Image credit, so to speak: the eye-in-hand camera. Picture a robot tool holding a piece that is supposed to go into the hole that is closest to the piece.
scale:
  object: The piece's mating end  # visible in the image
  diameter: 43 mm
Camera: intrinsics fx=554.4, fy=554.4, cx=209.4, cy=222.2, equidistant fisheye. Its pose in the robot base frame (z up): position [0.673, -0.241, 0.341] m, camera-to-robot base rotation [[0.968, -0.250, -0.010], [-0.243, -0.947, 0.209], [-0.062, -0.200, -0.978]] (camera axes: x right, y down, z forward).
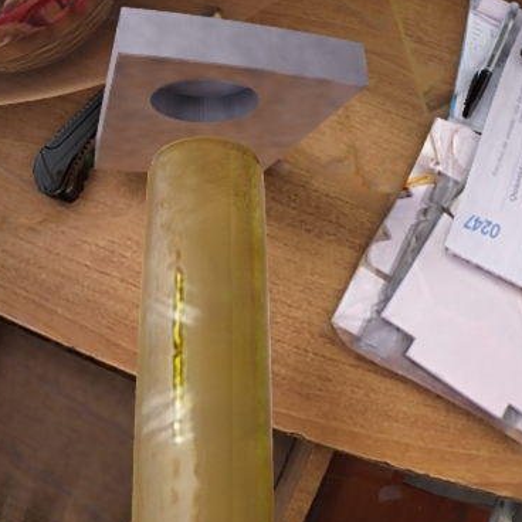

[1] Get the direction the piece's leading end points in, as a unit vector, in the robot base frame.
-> [0.23, 0.94, -0.26]
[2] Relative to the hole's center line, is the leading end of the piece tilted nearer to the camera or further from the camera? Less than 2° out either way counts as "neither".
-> further
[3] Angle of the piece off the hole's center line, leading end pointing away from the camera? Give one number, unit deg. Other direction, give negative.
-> 15
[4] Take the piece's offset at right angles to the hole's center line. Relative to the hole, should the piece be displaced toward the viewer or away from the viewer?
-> Away from the viewer
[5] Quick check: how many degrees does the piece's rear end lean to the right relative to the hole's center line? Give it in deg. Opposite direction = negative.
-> -1
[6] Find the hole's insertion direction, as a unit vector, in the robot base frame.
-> [0.24, 0.97, 0.00]
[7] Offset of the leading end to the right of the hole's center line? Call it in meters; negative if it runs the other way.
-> 0.0004
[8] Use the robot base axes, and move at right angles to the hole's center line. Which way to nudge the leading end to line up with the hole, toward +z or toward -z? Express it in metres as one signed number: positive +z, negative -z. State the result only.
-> -0.0190
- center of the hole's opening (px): [204, 102]
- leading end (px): [205, 167]
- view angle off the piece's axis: 58°
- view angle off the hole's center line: 66°
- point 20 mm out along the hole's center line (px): [204, 146]
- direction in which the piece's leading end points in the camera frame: [0.01, -0.90, 0.44]
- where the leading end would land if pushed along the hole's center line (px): [205, 83]
